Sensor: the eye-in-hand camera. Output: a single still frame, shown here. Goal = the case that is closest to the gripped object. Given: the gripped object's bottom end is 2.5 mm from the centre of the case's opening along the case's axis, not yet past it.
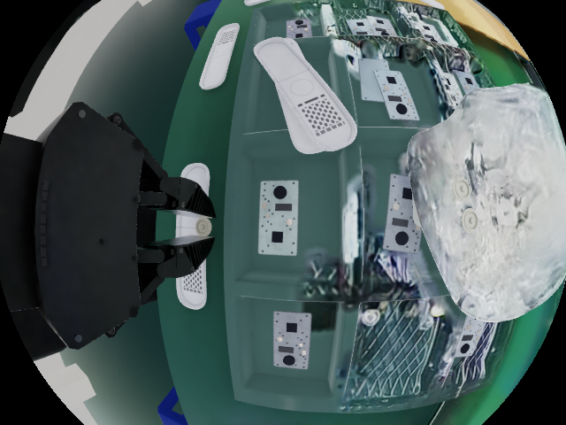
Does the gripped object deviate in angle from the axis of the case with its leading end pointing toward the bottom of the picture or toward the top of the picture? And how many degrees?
2° up
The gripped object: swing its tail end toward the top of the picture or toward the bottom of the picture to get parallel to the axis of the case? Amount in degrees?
2° up
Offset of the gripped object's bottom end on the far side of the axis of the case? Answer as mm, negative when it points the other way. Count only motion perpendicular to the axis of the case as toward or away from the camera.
-19.9
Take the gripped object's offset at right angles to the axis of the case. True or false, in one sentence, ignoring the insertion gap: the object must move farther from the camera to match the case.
True, it must move farther from the camera.
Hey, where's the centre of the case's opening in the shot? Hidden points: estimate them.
[188, 236]
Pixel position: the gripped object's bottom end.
[203, 227]
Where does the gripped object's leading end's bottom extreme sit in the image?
[203, 236]
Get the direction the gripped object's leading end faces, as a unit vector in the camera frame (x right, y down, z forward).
[0.18, 0.07, 0.98]
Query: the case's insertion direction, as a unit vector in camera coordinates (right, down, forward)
[0.19, 0.10, 0.98]
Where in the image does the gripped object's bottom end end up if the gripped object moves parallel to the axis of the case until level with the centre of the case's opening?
[205, 227]
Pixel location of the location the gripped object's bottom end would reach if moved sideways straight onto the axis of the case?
[187, 236]
